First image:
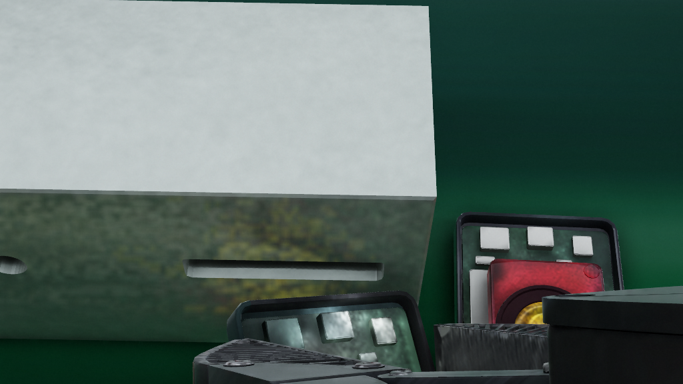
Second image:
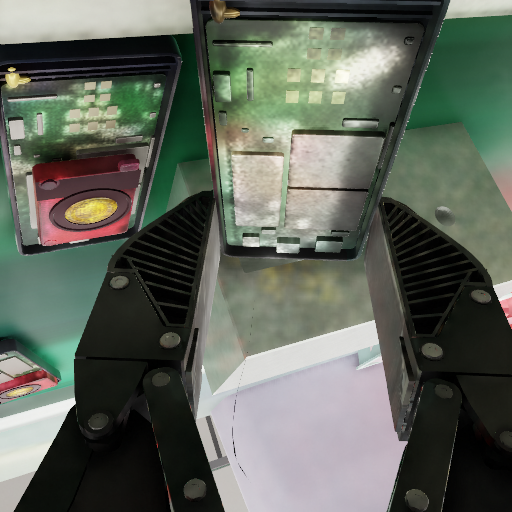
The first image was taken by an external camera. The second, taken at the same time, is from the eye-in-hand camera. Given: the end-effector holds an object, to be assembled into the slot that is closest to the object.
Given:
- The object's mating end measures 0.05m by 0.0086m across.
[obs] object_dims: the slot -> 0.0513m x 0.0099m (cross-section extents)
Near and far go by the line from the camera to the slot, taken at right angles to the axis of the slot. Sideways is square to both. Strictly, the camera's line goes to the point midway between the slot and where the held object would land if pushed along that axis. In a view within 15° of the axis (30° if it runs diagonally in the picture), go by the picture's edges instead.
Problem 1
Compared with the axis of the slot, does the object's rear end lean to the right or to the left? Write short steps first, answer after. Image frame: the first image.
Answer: Leading end at (320, 300)
10 mm back along its center line: (329, 338)
If it were straight, that would be at (319, 337)
The difference has a component of 10.2 px to the right
At about 4.11 px/mm, that's 10.2 / 4.11 = 2.5 mm
Its rear end leans asin(2.5 / 10) = 14° that way, so its leading end points to the left
=> right
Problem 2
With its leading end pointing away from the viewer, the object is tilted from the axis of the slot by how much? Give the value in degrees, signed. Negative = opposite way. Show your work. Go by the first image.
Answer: Leading end at (320, 300)
10 mm back along its center line: (329, 338)
If it were straight, that would be at (319, 337)
The difference has a component of 1.8 px away from the viewer
At about 1.72 px/mm, that's 1.8 / 1.72 = 1.0 mm
Its rear end leans asin(1.0 / 10) = 6° that way, so its leading end points toward the viewer
=> -6
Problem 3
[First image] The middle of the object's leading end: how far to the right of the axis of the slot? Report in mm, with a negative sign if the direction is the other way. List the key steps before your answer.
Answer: Leading end at (320, 300), slot at (283, 270)
Gap along the axis ≈ 10.3 mm
Pushed straight in, it lands at (321, 264)
Its miss has a component of 37.8 px to the right
Scale that way ≈ 3.92 px/mm
Offset = 37.8 / 3.92 = 9.6 mm
=> 9.6
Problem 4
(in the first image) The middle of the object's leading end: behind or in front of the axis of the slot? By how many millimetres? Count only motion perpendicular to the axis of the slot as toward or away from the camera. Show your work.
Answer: The first image: leading end at (320, 300), slot at (283, 270)
The second image: leading end at (289, 249), slot at (300, 248)
Let g be the gap along the axis, d the offset away from the first image's camera, and s the offset to the right in the first image
s ≈ 9.6 mm
In the first image it looks 7.1 mm out along the axis: 0.88 g + 0.47 d - 0.01 s = 7.1
In the second image it looks -2.8 mm across the axis (right is positive): -0.79 d - 0.62 s = -2.8
Solving: g = 10.3 mm, d = -4.0 mm
=> in front, 4.0 mm
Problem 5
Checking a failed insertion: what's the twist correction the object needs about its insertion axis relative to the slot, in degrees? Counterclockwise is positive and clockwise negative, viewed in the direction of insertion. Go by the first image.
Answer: 22°
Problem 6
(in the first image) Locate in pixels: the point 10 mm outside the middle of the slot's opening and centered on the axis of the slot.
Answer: (282, 305)
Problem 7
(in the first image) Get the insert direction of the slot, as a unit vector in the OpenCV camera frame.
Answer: [0.02, -0.84, 0.54]
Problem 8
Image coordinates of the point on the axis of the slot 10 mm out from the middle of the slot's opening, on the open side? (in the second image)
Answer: (309, 236)
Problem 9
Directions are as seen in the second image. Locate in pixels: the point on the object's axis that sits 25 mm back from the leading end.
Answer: (293, 213)
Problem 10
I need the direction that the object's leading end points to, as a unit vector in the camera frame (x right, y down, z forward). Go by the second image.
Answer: [0.01, 0.46, 0.89]
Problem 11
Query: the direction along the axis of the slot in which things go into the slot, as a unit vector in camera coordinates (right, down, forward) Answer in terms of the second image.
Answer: [-0.26, 0.42, 0.87]
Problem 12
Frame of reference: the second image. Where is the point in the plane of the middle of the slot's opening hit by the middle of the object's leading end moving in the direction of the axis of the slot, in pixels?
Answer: (281, 261)
